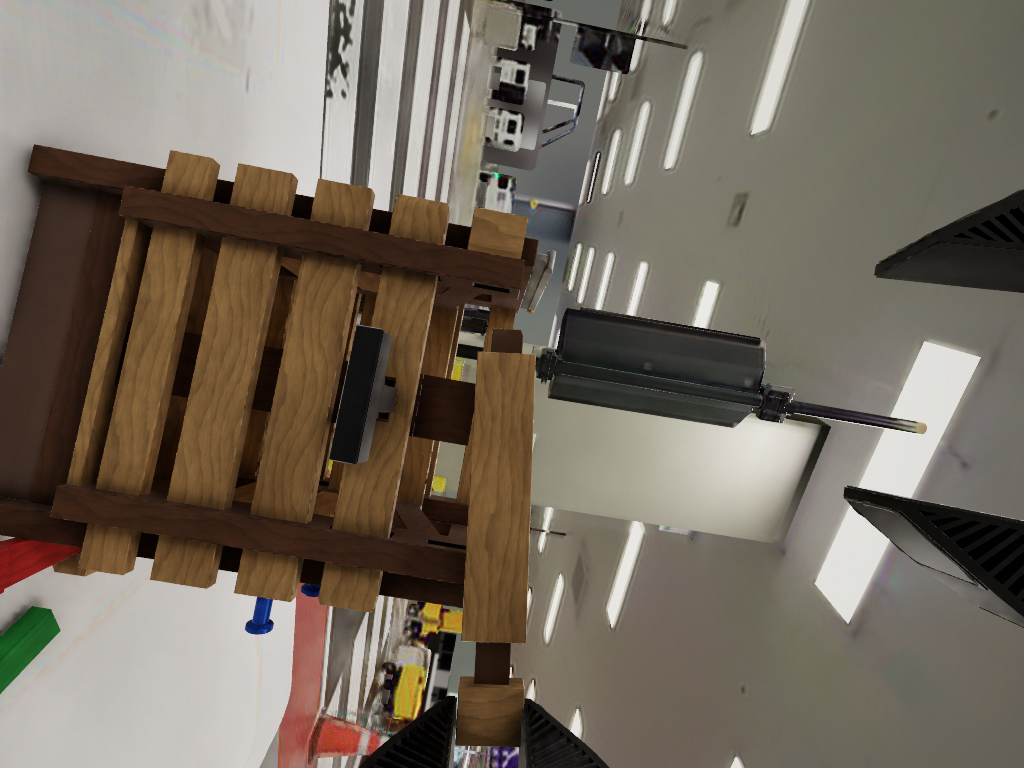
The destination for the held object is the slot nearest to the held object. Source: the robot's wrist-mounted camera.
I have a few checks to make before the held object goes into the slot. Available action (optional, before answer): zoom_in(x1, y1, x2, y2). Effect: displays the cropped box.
zoom_in(390, 260, 580, 450)
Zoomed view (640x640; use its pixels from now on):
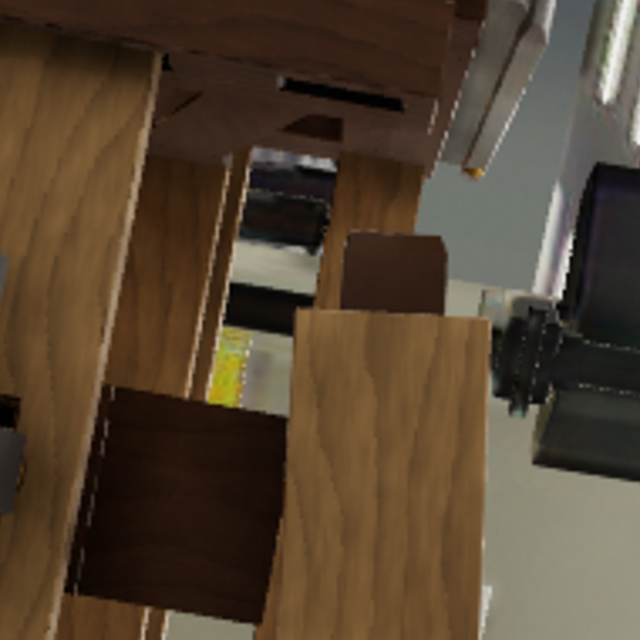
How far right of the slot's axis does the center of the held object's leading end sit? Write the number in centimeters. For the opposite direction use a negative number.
0.9
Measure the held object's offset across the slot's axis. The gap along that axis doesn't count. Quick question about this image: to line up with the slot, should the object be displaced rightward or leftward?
It should be displaced leftward.
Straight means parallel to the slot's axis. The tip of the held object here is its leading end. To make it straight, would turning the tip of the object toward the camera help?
Yes
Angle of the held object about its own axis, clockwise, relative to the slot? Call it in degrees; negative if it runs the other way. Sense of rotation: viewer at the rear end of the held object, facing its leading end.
-1.7
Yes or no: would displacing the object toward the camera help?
No
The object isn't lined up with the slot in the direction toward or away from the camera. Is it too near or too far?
Too near
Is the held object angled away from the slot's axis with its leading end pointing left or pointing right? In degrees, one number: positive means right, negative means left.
-7.0
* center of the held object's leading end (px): (395,236)
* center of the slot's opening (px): (341,95)
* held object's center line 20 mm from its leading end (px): (388,406)
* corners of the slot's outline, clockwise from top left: (282,78), (401,100), (399,111), (283,89)
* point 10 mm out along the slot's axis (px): (327,175)
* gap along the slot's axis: 1.7 cm
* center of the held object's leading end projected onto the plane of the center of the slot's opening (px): (422,89)
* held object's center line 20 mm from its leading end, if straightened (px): (365,406)
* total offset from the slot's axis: 1.4 cm
